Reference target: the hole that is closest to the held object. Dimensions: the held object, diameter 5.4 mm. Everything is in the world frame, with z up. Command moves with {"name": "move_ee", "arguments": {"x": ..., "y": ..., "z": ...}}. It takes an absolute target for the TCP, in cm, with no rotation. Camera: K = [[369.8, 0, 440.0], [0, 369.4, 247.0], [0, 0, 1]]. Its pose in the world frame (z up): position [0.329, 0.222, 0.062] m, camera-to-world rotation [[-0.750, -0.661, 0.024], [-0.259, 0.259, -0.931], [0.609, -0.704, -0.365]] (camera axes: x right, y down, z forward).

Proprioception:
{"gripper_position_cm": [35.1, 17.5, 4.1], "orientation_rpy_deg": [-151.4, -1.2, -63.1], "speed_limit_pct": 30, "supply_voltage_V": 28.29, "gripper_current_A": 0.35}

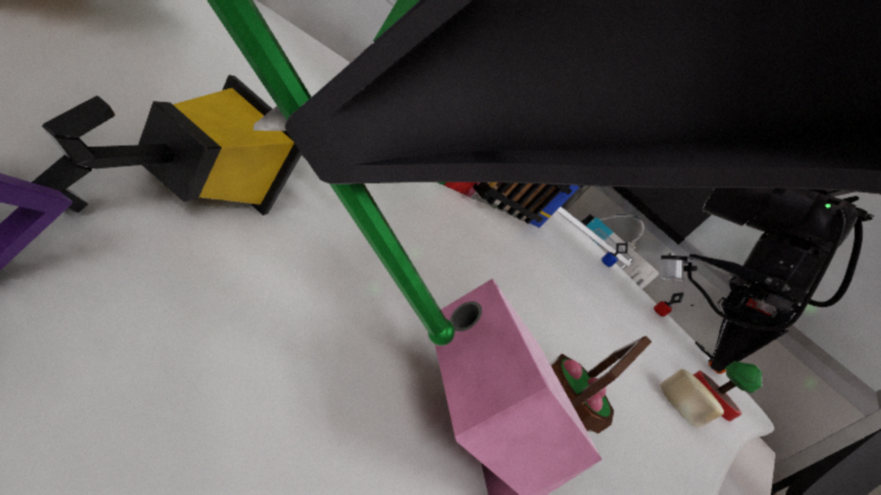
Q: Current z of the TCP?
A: 4.1
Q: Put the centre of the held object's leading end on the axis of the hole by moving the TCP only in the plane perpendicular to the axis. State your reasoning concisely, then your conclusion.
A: Now at [35.1, 17.5, 4.1]
Move by [0.2, -0.7, 0.4]
x: 35.1 + 0.2 = 35.3
y: 17.5 - 0.7 = 16.8
z: 4.1 + 0.4 = 4.5
Answer: {"name": "move_ee", "arguments": {"x": 35.3, "y": 16.8, "z": 4.5}}
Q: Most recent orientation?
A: [-151.4, -1.2, -63.1]
